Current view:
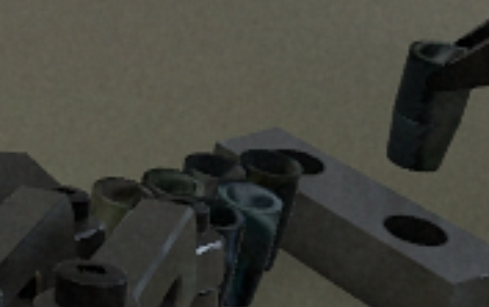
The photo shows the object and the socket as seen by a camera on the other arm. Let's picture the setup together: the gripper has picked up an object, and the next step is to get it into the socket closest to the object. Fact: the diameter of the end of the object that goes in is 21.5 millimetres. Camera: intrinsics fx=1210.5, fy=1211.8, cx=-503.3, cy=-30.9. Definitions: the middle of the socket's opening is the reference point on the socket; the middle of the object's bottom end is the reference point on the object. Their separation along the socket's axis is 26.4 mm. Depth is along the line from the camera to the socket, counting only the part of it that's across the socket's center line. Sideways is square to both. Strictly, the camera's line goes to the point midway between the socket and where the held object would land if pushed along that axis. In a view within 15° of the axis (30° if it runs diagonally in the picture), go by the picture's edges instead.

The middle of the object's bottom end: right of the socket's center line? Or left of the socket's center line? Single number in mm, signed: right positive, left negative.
-7
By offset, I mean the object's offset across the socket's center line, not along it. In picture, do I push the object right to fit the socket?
Yes
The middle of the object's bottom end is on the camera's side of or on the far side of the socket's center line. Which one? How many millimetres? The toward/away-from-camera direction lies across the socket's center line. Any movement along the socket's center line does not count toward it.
Hard to tell from this view: probably between 6 mm to the far side and 16 mm to the far side. I'd look again from closer, or from another side.
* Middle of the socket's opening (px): (415, 230)
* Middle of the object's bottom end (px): (412, 160)
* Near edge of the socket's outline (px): (411, 243)
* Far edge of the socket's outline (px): (418, 218)
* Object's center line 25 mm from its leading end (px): (427, 110)
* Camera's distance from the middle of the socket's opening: 66.0 cm
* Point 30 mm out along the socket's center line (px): (432, 170)
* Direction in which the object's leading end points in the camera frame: [0.06, 0.91, 0.41]
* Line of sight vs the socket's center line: 59.9°
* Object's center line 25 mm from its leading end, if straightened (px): (427, 109)
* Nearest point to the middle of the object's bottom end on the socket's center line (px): (430, 178)
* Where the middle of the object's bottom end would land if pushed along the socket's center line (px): (398, 211)
